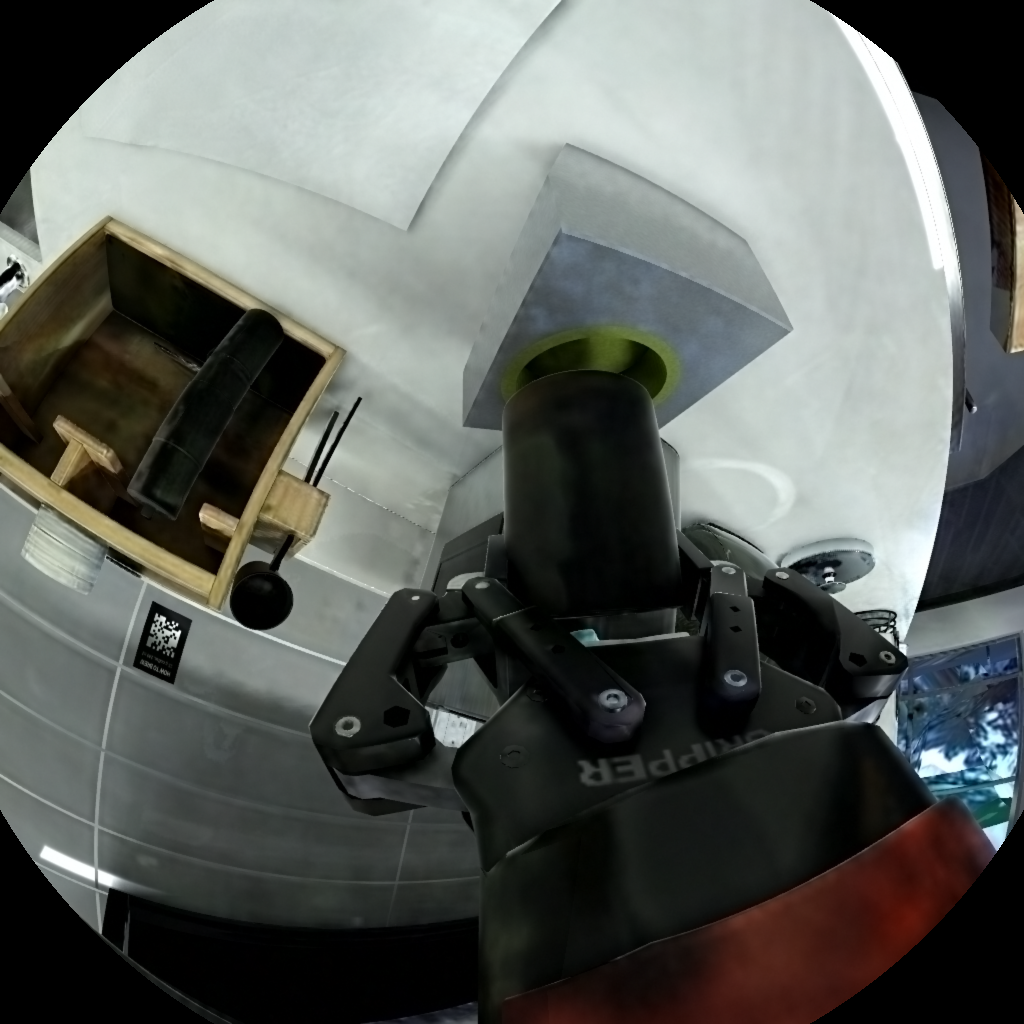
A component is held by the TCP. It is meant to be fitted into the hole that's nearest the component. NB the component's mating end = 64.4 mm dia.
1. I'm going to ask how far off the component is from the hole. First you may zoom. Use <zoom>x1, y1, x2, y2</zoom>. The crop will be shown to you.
<zoom>440, 320, 830, 710</zoom>
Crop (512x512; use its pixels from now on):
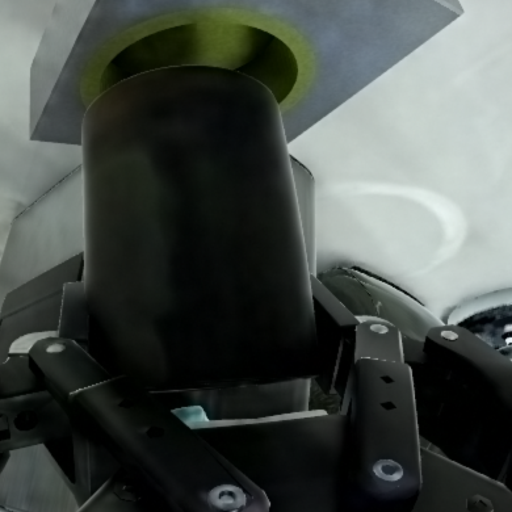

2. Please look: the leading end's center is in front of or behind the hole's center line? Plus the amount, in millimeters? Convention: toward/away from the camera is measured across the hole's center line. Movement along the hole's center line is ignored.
Behind, 4 mm

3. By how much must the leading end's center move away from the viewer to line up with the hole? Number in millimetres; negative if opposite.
-4

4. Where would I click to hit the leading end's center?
[180, 119]

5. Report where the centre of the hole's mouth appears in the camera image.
[199, 86]

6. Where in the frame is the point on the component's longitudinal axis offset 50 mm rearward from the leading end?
[196, 271]

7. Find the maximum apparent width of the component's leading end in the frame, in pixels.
194 px

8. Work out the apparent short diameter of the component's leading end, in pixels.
100 px

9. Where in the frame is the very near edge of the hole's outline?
[191, 23]

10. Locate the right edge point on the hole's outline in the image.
[298, 76]

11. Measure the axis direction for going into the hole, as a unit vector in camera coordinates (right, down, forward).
[-0.05, -0.96, 0.28]

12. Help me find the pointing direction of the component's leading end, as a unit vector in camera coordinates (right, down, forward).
[-0.04, -0.96, 0.29]

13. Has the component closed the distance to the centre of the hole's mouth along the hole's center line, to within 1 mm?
No

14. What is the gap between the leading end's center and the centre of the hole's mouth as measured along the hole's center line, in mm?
9 mm

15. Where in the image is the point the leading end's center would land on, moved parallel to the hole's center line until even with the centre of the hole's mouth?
[177, 95]
